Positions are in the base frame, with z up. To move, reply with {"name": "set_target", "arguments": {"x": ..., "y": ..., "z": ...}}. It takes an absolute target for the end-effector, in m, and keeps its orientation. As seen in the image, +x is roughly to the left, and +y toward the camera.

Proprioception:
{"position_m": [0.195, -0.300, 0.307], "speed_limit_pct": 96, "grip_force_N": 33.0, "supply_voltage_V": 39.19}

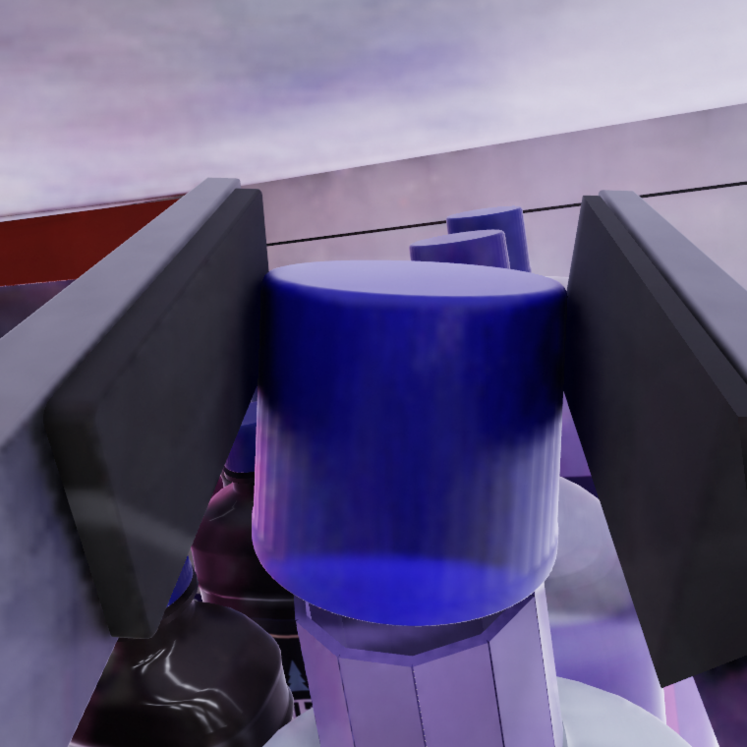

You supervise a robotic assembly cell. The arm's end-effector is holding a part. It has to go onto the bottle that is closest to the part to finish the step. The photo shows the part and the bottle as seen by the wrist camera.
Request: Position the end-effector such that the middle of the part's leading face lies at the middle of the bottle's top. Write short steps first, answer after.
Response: Now at [0.195, -0.300, 0.307]
Move by [0.000, 0.000, -0.006]
x: 0.195 + 0.000 = 0.195
y: -0.300 + 0.000 = -0.300
z: 0.307 - 0.006 = 0.301
Final answer: {"name": "set_target", "arguments": {"x": 0.195, "y": -0.300, "z": 0.301}}
